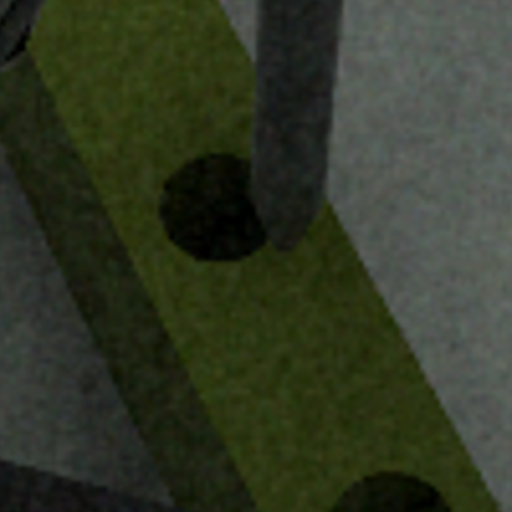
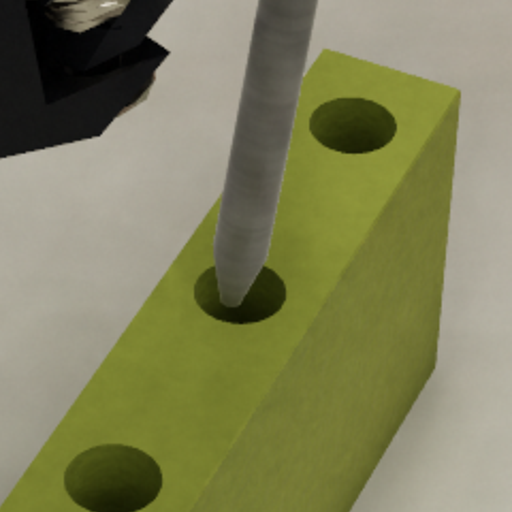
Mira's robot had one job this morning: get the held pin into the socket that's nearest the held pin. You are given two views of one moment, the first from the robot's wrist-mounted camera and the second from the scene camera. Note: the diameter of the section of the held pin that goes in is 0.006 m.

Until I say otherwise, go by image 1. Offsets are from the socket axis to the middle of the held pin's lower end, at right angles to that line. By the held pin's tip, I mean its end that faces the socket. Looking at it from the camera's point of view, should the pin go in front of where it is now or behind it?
behind
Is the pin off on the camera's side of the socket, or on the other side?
the camera's side
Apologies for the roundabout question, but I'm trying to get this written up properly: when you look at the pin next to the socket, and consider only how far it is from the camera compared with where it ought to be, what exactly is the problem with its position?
It's too close to the camera
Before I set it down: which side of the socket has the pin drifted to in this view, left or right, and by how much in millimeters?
Right, 5.6 millimeters
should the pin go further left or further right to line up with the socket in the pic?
further left
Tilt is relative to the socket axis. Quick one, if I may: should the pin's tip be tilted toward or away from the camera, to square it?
Away
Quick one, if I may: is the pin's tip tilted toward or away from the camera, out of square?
Toward
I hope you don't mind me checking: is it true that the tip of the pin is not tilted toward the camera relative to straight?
No
